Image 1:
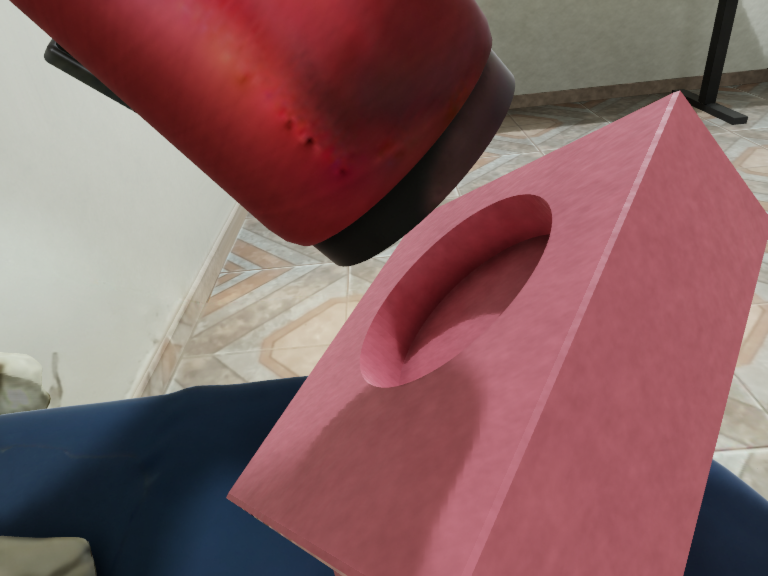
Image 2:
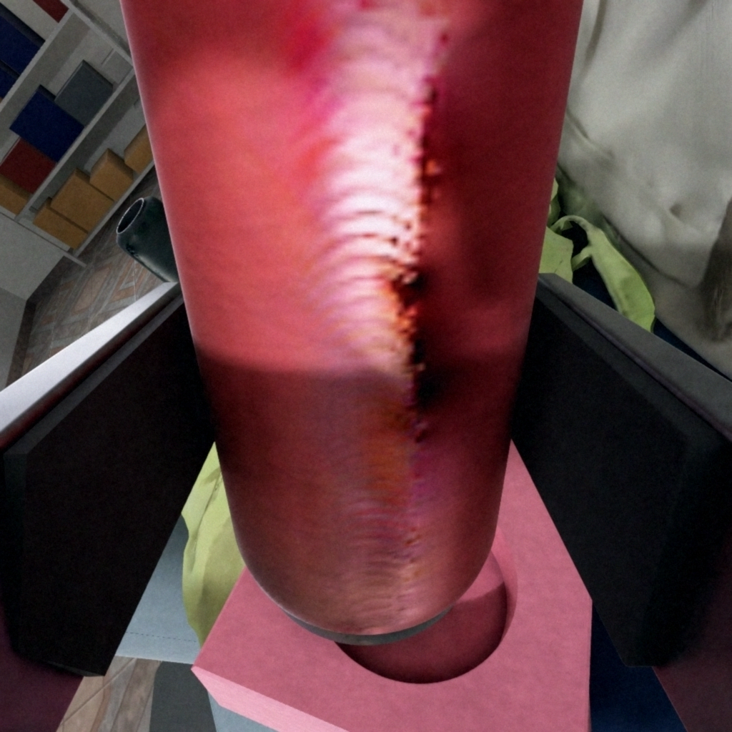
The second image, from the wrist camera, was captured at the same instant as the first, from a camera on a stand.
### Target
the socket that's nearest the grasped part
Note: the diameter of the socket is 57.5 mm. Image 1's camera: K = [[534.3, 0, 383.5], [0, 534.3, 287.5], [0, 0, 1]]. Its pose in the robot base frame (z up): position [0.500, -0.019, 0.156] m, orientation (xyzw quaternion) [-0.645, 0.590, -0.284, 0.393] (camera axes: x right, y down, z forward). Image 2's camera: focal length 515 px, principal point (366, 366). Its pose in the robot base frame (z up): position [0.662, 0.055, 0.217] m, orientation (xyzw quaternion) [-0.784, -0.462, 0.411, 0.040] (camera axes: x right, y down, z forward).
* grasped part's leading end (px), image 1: (413, 167)
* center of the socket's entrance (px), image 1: (446, 285)
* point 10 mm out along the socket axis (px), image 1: (417, 256)
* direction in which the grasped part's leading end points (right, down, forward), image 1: [0.71, 0.59, 0.38]
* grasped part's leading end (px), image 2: (365, 533)
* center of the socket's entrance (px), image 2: (412, 566)
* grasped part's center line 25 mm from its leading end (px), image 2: (364, 465)
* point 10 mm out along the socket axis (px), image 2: (415, 549)
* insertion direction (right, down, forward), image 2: [-0.01, 0.70, 0.71]
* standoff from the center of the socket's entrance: 26 mm
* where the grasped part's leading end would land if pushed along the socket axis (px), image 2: (364, 577)
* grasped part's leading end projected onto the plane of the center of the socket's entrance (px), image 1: (493, 251)
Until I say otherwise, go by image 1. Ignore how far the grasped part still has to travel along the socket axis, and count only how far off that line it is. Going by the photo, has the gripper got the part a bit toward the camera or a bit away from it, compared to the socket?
A bit toward the camera, 5 mm.
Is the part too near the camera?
Yes
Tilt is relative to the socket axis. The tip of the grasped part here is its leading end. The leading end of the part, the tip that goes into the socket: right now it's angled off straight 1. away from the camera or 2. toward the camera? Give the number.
1
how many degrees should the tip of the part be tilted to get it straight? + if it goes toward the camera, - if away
+5°
